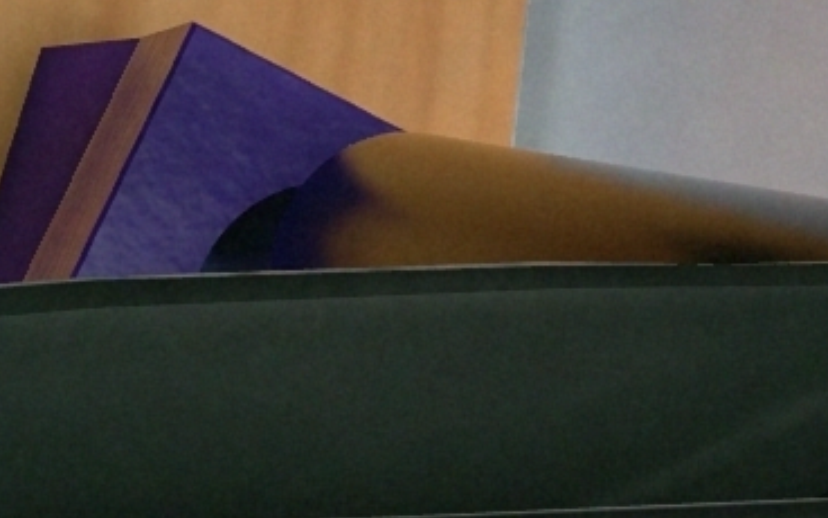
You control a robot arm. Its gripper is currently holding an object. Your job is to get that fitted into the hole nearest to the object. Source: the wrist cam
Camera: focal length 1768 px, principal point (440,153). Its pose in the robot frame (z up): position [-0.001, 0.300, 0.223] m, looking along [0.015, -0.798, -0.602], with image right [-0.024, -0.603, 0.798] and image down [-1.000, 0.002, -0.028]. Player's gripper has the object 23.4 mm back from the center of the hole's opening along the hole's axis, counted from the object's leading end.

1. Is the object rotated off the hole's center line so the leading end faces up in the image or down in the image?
Up
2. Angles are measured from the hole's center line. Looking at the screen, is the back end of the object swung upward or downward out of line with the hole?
downward
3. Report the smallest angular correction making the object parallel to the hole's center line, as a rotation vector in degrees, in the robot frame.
[2, 3, -2]
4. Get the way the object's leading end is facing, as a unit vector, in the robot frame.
[0.09, -0.56, -0.83]
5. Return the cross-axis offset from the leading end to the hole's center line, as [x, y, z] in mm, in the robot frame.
[-8.5, 2.5, -1.8]
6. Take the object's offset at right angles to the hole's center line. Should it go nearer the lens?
Yes
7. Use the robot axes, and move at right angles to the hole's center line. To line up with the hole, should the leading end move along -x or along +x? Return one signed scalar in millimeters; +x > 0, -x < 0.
-8.5
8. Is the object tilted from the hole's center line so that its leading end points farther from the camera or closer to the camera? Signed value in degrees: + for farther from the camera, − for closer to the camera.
0.8
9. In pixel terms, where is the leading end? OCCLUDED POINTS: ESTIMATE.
(403,269)
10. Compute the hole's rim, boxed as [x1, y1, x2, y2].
[188, 182, 457, 462]
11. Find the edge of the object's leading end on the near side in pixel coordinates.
(272,237)
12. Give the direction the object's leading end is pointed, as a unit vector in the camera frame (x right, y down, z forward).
[-0.33, -0.06, 0.94]
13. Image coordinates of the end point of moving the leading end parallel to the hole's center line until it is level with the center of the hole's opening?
(347,259)
